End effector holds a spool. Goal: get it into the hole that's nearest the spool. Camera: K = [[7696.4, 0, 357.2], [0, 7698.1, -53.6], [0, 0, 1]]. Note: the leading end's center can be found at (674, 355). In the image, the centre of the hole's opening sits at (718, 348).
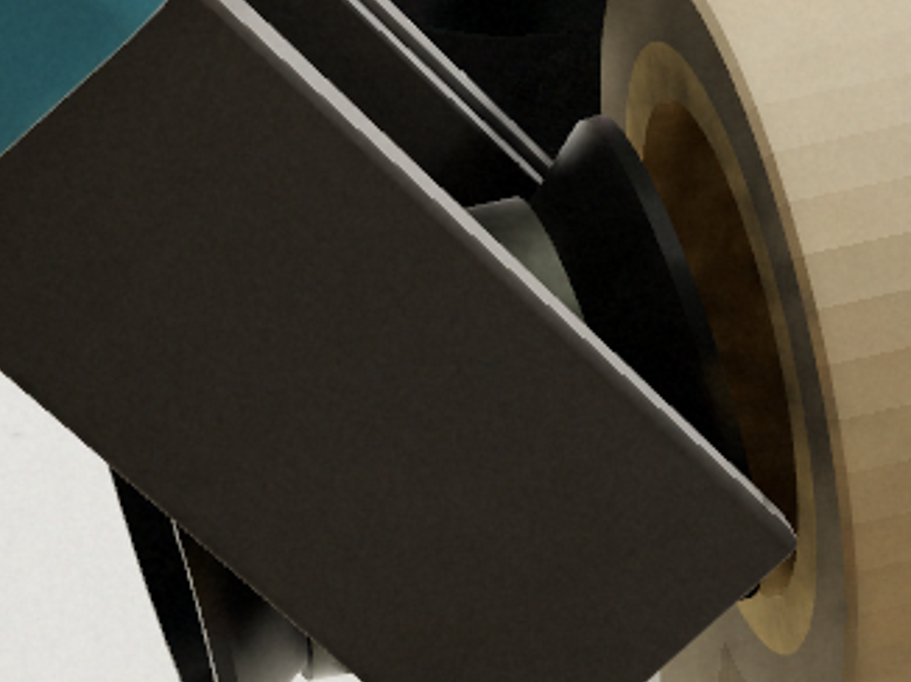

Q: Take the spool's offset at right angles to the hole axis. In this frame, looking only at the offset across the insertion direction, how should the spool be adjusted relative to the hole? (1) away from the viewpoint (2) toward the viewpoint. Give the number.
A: 1
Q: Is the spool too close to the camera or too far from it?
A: Too close
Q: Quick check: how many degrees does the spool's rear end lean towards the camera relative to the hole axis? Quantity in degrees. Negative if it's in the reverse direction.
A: -3
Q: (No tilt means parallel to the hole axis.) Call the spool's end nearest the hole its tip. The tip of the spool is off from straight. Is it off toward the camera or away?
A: toward
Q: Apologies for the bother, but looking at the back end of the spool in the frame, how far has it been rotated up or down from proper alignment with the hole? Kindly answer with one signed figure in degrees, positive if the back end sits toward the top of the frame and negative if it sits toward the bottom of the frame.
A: -5°
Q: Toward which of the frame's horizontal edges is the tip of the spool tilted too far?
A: Toward the top edge
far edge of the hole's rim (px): (665, 359)
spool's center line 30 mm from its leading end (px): (210, 501)
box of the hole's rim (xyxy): [642, 99, 798, 598]
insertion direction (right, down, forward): [0.96, -0.20, 0.19]
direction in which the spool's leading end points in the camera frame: [0.95, -0.29, 0.14]
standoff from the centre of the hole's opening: 4 mm
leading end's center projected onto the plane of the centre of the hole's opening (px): (730, 343)
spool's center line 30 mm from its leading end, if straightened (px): (202, 459)
